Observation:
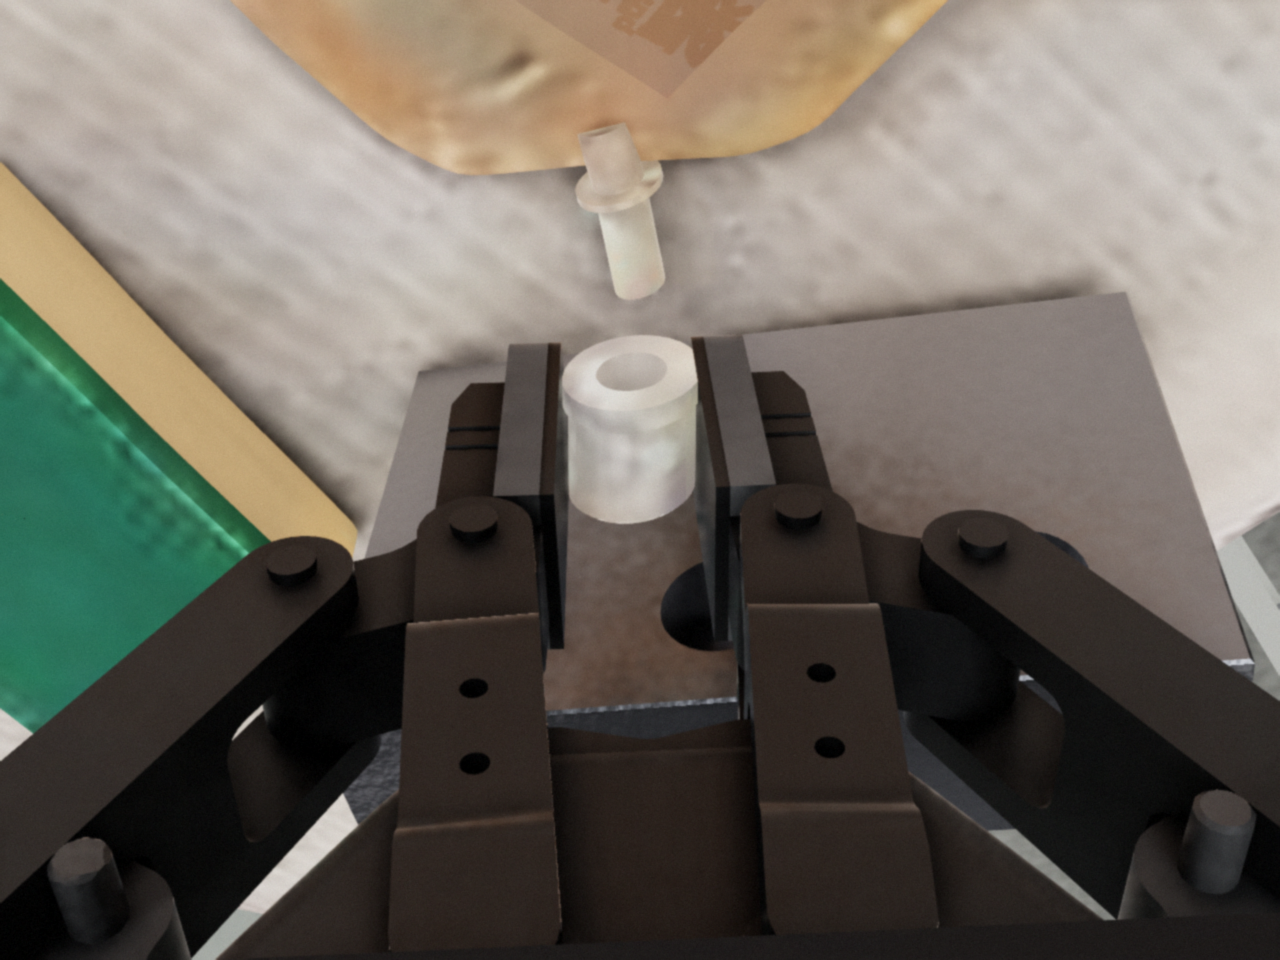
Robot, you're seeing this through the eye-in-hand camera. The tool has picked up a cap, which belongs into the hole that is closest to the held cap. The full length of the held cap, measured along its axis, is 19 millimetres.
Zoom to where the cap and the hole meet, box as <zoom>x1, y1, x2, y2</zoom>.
<zoom>300, 330, 810, 840</zoom>
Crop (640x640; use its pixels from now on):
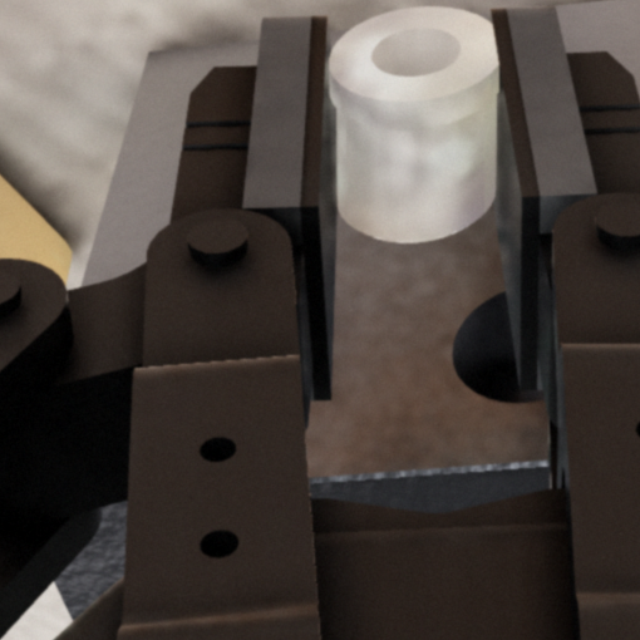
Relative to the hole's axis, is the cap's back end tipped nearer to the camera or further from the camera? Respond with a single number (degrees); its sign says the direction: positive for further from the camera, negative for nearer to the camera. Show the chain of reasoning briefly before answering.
If it were straight, the cap would be seen about 51° from end-on
It's seen about 56° from end-on
Its back end leans 56 - 51 = 5° further from the camera, so its leading end points nearer to the camera
Answer: +5
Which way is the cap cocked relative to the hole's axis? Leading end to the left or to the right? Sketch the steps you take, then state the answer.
Leading end at [413, 205]
10 mm back along its center line: [413, 123]
If it were straight, that would be at [395, 130]
The difference has a component of 19.7 px to the right
At about 9.92 px/mm, that's 19.7 / 9.92 = 2.0 mm
Its back end leans asin(2.0 / 10) = 12° that way, so its leading end points to the left
Answer: left
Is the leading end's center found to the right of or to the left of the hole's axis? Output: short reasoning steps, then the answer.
Leading end at [413, 205], hole at [530, 341]
Gap along the axis ≈ 24.8 mm
Pushed straight in, it lands at [452, 371]
Its miss has a component of 82.1 px to the left
Scale that way ≈ 8.88 px/mm
Offset = 82.1 / 8.88 = 9.2 mm
Answer: left
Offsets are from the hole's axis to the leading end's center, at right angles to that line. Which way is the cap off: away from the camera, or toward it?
toward
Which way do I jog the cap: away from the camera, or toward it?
away
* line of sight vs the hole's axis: 46°
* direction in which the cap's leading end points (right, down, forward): [-0.01, 0.83, 0.55]
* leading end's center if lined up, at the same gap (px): [497, 174]
